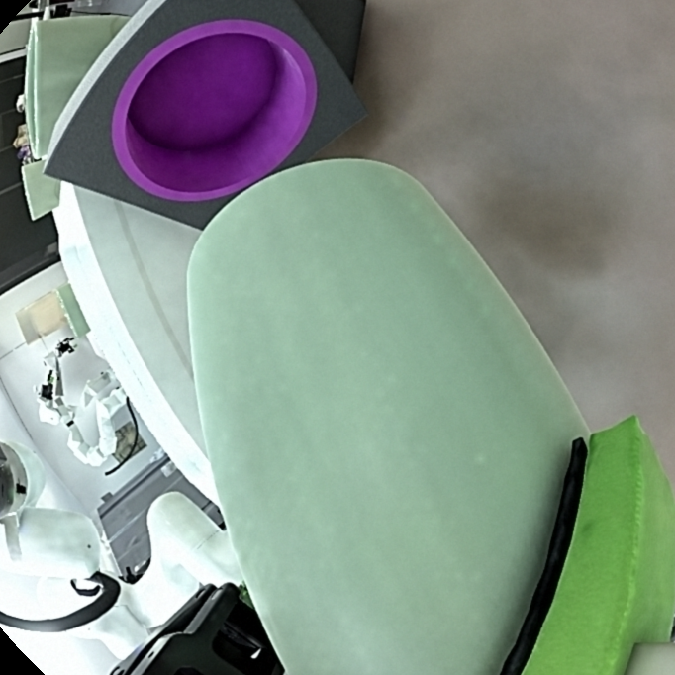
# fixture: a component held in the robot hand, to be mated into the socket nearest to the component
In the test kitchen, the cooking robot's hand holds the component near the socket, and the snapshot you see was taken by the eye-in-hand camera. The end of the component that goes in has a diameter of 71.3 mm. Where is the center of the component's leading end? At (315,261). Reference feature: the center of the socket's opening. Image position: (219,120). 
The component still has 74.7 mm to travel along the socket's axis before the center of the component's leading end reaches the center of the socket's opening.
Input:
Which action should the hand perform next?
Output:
Tilt the component's tail end 7 degrees to the right and 6 degrees further from the camera, pivoting on its leading end. Shift the component 5.0 mm to the left and 4.1 mm nearer to the camera. Then slide it straight in.
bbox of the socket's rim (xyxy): [125, 32, 305, 192]
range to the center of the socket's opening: 13.6 cm
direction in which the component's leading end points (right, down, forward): [-0.38, -0.86, 0.34]
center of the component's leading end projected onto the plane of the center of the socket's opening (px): (234,121)
